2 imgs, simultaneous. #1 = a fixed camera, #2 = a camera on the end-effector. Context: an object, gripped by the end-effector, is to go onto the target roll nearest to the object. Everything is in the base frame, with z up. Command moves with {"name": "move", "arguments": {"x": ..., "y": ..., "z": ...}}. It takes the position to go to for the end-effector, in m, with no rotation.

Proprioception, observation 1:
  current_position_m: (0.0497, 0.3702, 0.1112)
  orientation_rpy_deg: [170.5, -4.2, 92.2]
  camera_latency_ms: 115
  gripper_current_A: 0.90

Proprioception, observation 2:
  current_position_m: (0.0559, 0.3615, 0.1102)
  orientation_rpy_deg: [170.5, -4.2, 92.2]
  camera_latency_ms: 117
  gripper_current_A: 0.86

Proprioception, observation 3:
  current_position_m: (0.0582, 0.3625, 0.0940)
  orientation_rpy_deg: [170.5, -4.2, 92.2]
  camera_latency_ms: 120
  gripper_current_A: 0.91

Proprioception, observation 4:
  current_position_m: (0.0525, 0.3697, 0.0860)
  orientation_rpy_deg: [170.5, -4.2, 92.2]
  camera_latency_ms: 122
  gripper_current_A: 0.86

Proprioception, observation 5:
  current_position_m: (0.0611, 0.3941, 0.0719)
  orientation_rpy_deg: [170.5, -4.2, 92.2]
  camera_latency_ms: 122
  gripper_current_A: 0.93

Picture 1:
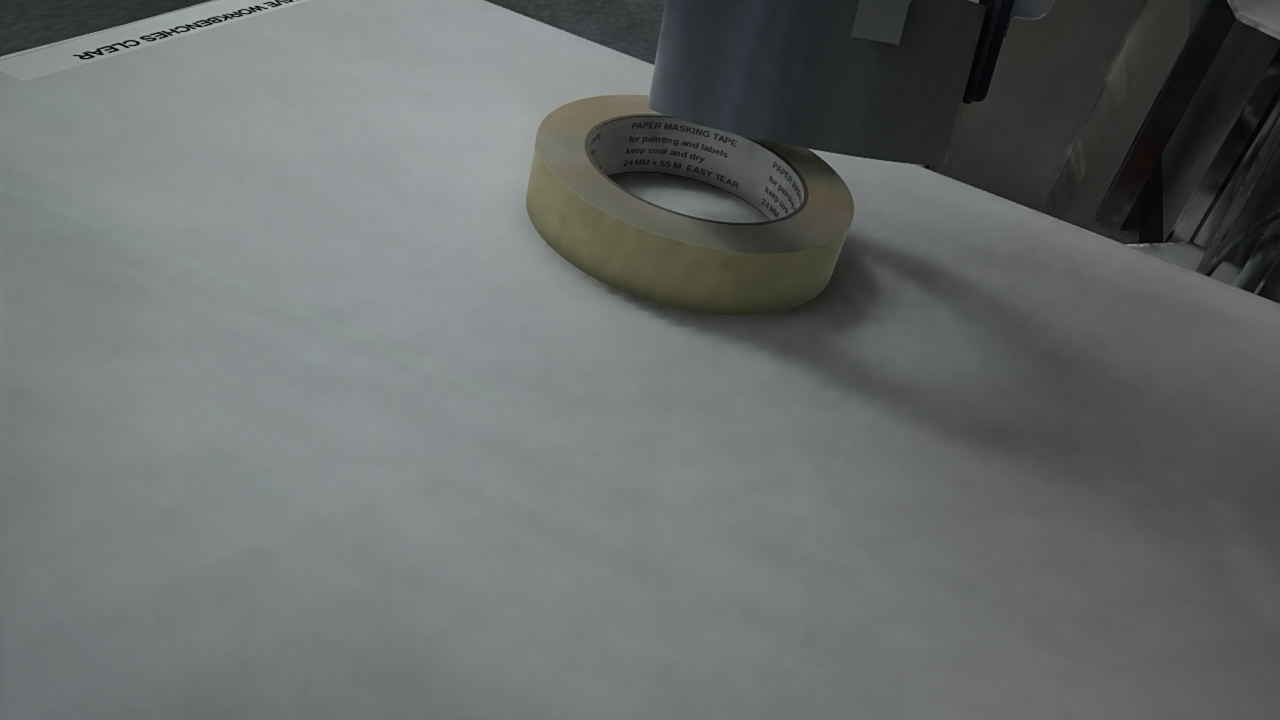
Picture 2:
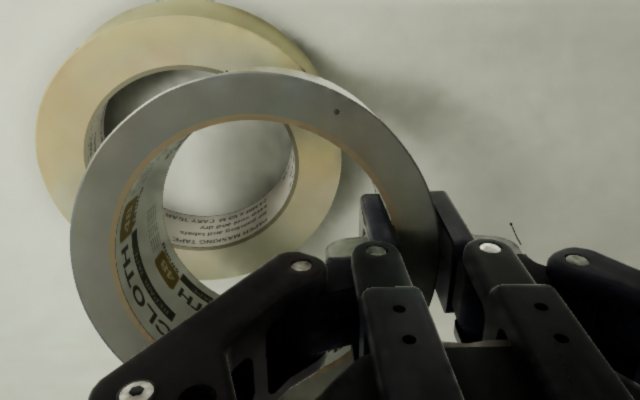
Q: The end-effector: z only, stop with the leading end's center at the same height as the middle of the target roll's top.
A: {"name": "move", "arguments": {"x": 0.0611, "y": 0.3941, "z": 0.0486}}

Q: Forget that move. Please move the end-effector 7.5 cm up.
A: {"name": "move", "arguments": {"x": 0.0611, "y": 0.3941, "z": 0.1469}}
